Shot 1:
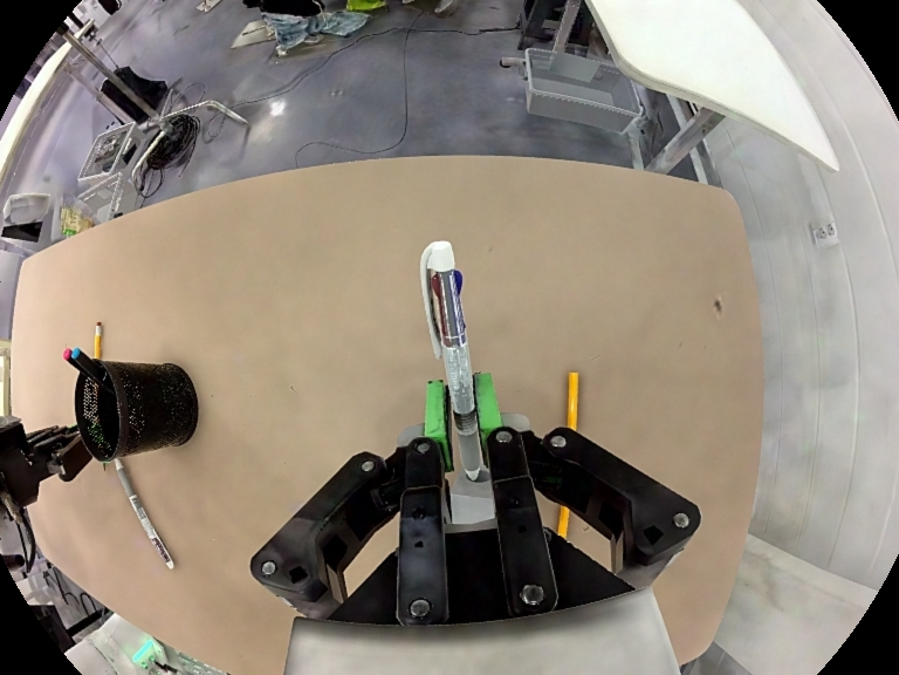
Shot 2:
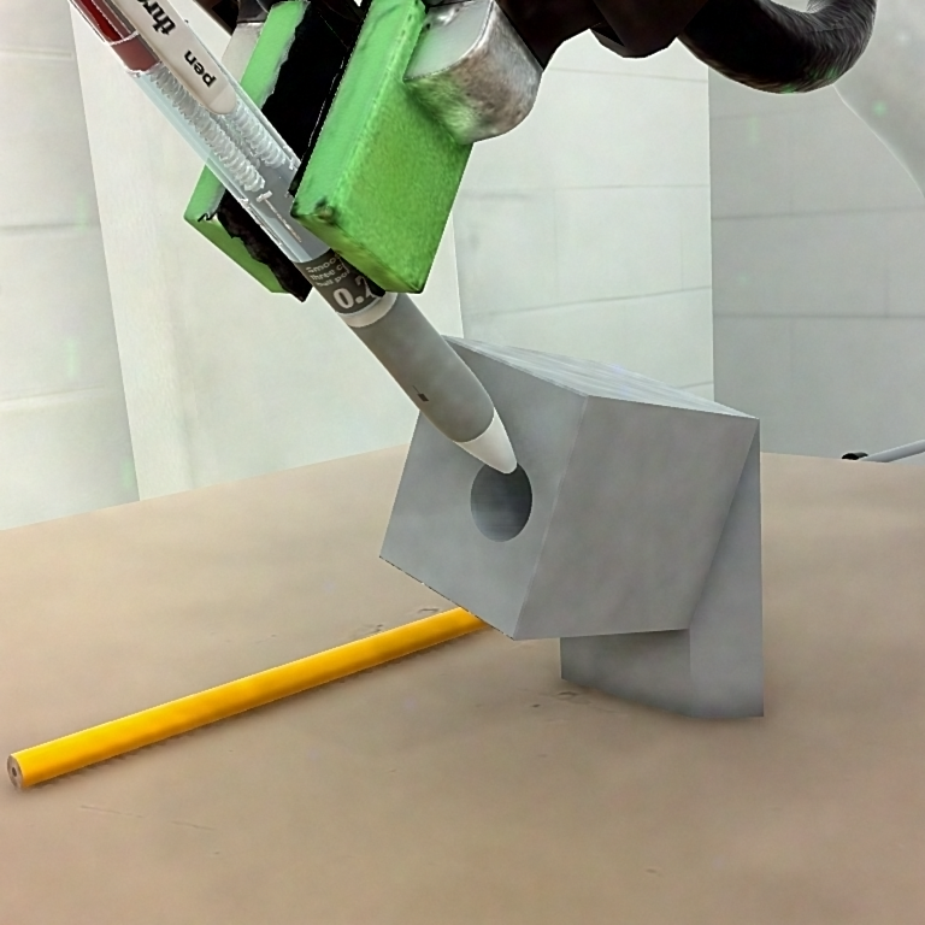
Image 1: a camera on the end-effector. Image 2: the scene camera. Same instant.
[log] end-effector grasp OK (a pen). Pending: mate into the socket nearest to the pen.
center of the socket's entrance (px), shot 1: (478, 476)
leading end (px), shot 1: (473, 478)
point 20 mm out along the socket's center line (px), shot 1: (479, 447)
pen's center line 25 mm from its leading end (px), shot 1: (470, 455)
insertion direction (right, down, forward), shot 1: [-0.01, 0.99, 0.12]
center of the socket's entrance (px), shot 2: (500, 499)
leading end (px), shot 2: (509, 466)
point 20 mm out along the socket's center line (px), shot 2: (424, 496)
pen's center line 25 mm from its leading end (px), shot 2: (445, 390)
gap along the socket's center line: 2.4 mm
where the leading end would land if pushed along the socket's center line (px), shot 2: (517, 466)
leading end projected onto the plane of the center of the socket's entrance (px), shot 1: (473, 481)
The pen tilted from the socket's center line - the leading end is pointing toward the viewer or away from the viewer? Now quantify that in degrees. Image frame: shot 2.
10° away
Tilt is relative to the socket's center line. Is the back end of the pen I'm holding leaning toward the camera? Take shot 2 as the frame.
Yes.
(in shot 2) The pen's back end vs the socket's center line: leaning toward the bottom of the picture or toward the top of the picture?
up
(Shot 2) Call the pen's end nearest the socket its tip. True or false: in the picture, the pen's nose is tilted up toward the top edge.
False
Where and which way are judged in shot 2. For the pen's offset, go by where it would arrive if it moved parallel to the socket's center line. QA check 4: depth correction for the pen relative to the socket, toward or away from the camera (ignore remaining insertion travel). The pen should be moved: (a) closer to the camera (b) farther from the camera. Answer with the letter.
b
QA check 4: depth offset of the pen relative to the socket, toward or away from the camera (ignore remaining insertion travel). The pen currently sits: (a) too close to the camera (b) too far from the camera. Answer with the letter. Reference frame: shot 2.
a
